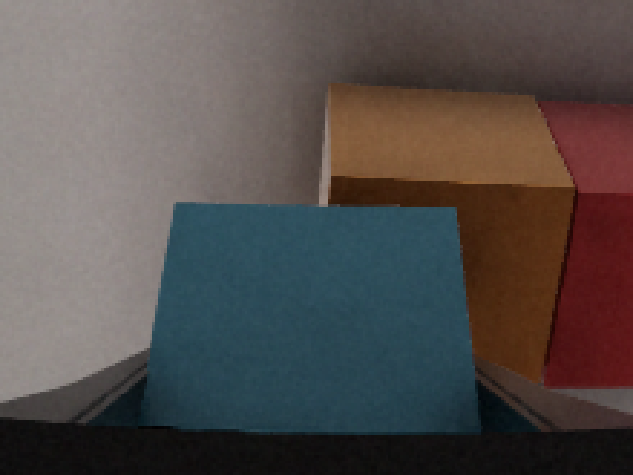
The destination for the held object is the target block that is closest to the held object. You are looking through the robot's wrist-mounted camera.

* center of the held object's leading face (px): (314, 301)
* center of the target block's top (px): (441, 287)
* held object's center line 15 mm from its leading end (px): (313, 377)
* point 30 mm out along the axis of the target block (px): (460, 395)
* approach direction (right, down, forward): [-0.04, -0.26, 0.96]
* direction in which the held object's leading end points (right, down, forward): [-0.02, -0.49, 0.87]
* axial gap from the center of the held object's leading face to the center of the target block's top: 15 mm
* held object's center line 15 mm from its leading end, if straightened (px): (314, 358)
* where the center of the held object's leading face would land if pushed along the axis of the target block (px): (315, 251)

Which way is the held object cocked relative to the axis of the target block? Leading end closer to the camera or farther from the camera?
closer

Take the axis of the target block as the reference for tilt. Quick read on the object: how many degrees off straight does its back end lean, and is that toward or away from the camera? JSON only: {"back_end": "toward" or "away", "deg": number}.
{"back_end": "away", "deg": 14}

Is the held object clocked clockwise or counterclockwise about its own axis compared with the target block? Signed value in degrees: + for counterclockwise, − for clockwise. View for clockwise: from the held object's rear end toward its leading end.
4

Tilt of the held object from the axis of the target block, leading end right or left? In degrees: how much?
2° right

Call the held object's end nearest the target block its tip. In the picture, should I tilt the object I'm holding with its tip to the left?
Yes

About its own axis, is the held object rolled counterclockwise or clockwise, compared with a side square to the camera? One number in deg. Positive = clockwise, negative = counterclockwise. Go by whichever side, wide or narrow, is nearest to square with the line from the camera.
-1

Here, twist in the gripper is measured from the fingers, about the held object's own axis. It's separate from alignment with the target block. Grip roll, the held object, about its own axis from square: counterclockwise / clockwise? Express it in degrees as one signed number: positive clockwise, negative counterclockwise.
-1

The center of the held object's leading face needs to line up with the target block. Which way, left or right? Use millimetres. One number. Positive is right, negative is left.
20

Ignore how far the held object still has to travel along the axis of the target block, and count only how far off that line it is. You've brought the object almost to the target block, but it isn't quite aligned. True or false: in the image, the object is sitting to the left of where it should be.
True

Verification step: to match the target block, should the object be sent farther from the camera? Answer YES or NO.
YES

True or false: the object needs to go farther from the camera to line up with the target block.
True
